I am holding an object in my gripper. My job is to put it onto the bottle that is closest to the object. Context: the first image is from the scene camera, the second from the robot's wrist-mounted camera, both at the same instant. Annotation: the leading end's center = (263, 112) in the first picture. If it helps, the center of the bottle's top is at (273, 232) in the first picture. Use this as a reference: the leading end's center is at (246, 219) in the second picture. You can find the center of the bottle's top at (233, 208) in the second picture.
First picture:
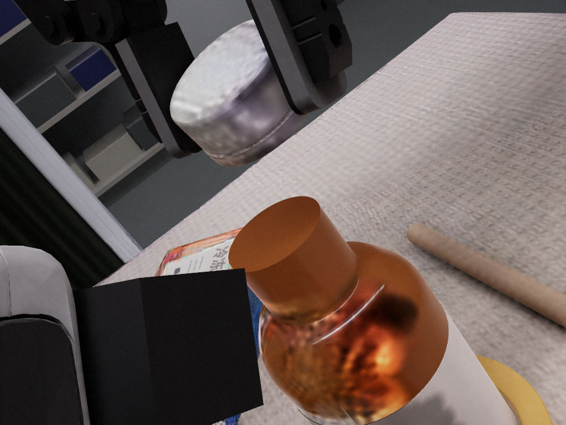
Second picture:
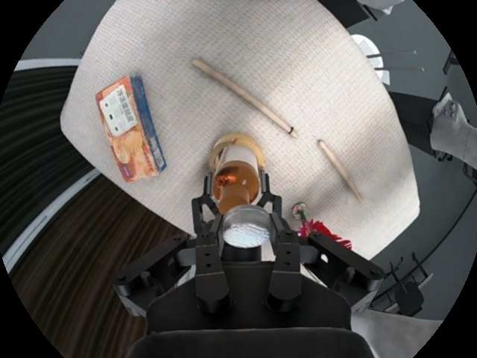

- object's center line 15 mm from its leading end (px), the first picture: (231, 76)
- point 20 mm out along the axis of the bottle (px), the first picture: (239, 185)
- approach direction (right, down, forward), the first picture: [0.51, 0.72, 0.46]
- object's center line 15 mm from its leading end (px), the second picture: (247, 233)
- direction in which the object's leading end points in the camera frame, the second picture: [0.01, -0.64, 0.77]
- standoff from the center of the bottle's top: 34.0 mm
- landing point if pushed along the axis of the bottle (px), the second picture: (245, 198)
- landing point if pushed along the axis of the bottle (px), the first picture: (320, 197)
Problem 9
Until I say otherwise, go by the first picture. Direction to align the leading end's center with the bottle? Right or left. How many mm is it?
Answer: left, 18.5 mm
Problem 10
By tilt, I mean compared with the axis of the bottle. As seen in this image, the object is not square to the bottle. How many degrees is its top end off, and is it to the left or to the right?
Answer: 8 degrees, to the left
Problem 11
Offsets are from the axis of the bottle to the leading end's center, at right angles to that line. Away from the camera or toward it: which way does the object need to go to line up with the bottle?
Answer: toward
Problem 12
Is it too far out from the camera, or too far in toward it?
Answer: Too far out from the camera, 1.3 mm.
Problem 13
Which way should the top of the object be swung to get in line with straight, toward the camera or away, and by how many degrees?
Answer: Away from the camera, 9°
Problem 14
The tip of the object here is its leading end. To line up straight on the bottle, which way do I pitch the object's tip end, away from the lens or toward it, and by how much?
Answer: Toward the lens, 9°
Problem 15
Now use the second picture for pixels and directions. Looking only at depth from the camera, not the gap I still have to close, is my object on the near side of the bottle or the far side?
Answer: It's on the near side.
